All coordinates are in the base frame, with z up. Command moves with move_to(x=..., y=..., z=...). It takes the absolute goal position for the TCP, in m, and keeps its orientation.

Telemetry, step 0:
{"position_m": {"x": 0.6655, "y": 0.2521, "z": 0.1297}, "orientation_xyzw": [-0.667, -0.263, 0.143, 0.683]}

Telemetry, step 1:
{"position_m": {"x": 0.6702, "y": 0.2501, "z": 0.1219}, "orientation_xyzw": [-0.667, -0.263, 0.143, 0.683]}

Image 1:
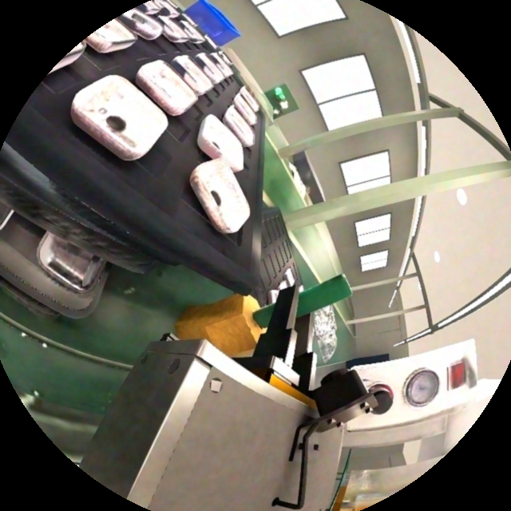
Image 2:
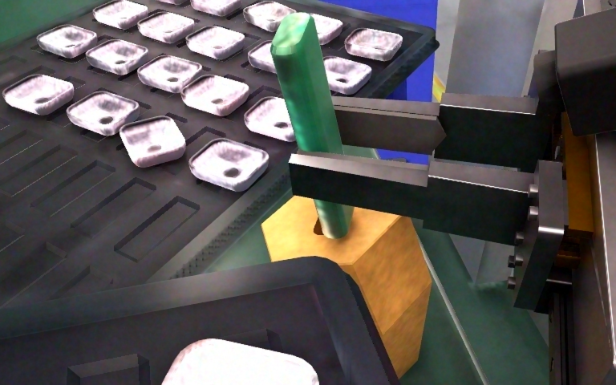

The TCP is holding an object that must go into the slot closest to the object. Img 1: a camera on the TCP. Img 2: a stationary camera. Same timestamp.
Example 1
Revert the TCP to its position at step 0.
move_to(x=0.6655, y=0.2521, z=0.1297)
